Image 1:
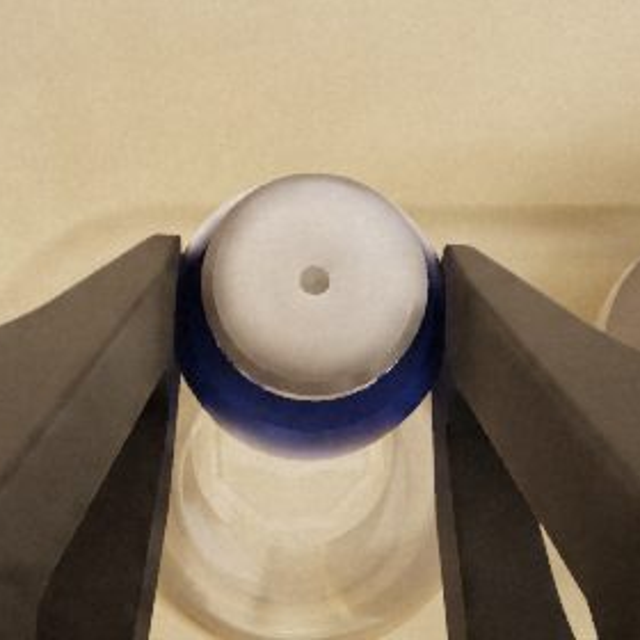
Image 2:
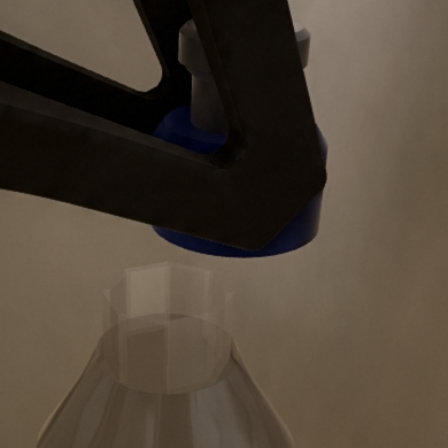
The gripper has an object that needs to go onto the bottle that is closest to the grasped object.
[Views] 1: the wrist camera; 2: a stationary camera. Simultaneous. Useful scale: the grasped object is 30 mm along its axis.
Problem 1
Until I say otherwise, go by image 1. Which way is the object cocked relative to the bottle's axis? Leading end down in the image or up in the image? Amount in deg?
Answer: 0°
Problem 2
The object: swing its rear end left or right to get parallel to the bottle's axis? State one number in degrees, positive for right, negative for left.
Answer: -1
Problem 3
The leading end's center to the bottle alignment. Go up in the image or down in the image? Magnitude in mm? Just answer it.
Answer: 10 mm down
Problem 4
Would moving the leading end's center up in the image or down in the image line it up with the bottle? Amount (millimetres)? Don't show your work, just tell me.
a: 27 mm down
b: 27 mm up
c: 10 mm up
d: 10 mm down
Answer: d
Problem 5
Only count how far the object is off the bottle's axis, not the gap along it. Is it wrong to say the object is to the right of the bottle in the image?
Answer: No
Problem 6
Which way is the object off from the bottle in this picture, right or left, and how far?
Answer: Right, 2 mm
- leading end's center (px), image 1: (306, 332)
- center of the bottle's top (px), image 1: (292, 438)
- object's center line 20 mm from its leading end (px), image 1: (311, 300)
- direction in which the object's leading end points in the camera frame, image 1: [0.02, 0.18, 0.98]
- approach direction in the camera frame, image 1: [0.03, 0.18, 0.98]
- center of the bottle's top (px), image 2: (167, 291)
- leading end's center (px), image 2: (233, 219)
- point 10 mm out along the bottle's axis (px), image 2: (168, 235)
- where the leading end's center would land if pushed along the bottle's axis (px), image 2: (229, 286)
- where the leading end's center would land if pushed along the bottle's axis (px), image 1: (305, 347)
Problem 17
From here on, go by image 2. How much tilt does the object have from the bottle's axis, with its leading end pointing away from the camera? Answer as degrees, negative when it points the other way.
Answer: 1
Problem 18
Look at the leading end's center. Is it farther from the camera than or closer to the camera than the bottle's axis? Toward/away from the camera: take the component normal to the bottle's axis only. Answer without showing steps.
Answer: farther
